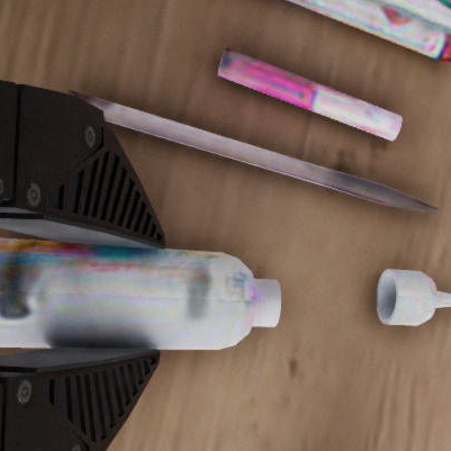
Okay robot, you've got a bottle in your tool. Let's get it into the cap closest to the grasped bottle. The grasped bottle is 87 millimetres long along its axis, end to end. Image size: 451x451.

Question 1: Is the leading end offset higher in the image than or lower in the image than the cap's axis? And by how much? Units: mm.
Lower, 4.3 mm

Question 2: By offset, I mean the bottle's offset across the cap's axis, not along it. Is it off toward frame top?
No

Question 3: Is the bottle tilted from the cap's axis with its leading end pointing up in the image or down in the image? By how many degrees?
Up, 0.6°

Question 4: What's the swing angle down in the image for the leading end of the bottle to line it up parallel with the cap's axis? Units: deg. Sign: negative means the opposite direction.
0.6

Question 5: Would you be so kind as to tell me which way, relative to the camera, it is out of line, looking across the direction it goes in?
Toward the camera

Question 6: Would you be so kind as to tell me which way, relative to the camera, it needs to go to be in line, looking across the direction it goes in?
Away from the camera

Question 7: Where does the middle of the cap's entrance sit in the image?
(386, 296)

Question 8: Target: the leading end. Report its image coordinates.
(274, 303)

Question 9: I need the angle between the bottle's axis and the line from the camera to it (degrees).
75.3°

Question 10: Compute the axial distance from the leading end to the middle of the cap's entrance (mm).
41.4 mm

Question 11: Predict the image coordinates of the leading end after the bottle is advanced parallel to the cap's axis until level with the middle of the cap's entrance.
(390, 309)

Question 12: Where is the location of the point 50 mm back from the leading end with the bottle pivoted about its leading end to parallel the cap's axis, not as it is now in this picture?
(112, 295)

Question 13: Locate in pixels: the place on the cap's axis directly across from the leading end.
(272, 290)
